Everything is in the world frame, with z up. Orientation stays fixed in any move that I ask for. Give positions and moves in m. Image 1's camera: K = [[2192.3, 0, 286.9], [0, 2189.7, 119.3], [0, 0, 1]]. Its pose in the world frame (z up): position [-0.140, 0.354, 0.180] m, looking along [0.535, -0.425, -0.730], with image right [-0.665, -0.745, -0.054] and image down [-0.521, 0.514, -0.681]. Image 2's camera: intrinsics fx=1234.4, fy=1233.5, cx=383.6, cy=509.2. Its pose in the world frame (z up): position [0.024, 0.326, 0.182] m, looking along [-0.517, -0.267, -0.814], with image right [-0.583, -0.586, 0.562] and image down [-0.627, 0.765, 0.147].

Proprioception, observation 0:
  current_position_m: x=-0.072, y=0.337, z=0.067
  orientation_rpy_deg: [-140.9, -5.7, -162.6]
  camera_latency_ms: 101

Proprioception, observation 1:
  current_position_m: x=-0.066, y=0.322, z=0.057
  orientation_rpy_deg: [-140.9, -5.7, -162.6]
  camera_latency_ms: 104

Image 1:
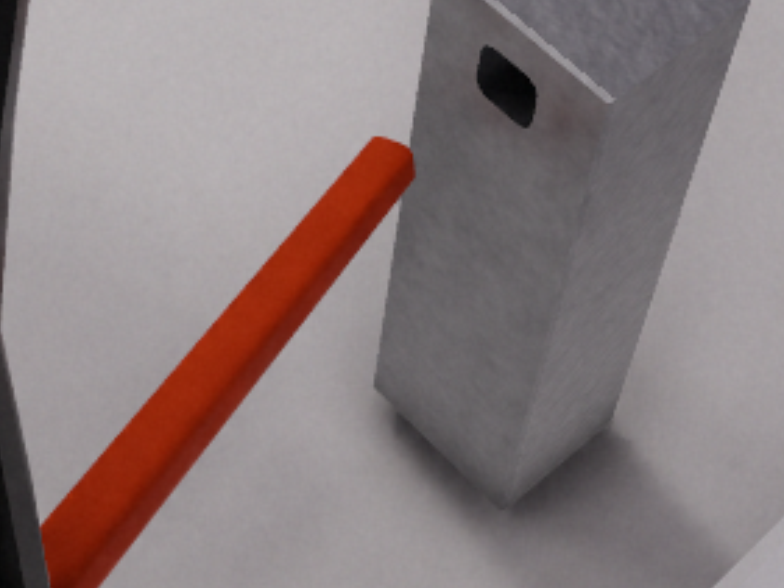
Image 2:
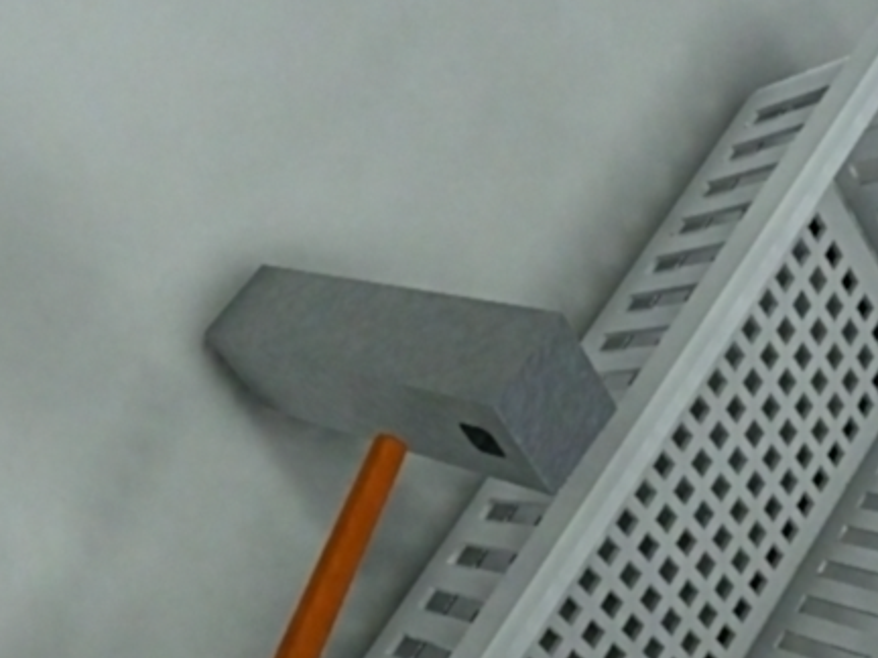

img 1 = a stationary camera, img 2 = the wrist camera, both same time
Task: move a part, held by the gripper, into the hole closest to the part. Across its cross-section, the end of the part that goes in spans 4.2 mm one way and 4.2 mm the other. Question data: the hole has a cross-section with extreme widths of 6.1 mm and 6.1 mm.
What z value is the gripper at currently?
0.057
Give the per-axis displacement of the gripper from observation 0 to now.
x=0.006, y=-0.015, z=-0.010
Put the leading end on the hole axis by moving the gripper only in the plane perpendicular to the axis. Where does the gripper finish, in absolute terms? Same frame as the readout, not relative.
x=-0.072, y=0.322, z=0.065
